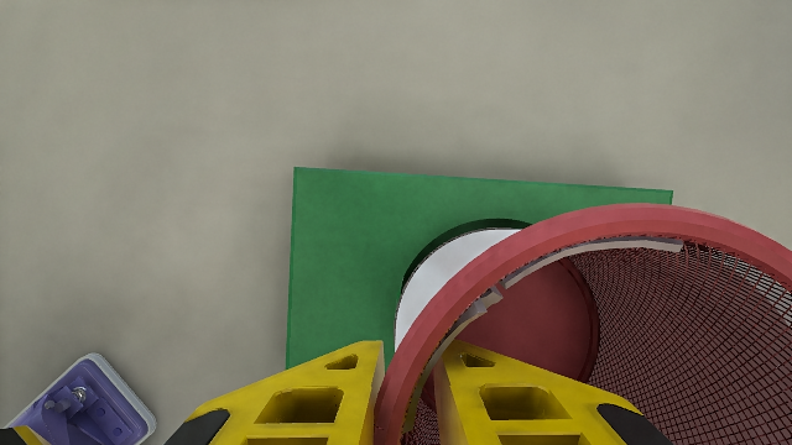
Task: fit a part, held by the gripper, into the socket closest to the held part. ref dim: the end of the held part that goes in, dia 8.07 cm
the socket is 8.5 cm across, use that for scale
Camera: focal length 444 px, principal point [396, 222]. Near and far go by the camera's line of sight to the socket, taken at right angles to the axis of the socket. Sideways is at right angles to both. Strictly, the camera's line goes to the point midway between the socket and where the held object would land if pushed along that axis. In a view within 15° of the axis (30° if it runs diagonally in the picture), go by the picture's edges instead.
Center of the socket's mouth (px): [496, 320]
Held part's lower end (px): [497, 330]
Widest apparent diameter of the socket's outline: 208 px
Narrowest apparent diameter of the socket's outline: 198 px
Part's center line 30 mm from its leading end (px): [520, 355]
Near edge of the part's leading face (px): [457, 235]
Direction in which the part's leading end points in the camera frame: [-0.02, -0.01, 1.00]
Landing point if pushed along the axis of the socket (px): [493, 320]
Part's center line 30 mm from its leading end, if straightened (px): [509, 361]

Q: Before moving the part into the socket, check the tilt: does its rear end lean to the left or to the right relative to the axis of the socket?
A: Right

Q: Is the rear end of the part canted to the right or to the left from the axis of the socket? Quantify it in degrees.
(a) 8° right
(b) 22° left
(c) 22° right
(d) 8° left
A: a

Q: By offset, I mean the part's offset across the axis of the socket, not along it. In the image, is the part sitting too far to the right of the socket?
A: No

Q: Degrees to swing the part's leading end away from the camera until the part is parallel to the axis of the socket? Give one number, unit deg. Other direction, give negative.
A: -1

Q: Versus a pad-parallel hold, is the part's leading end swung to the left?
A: Yes
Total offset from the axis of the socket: 1 mm
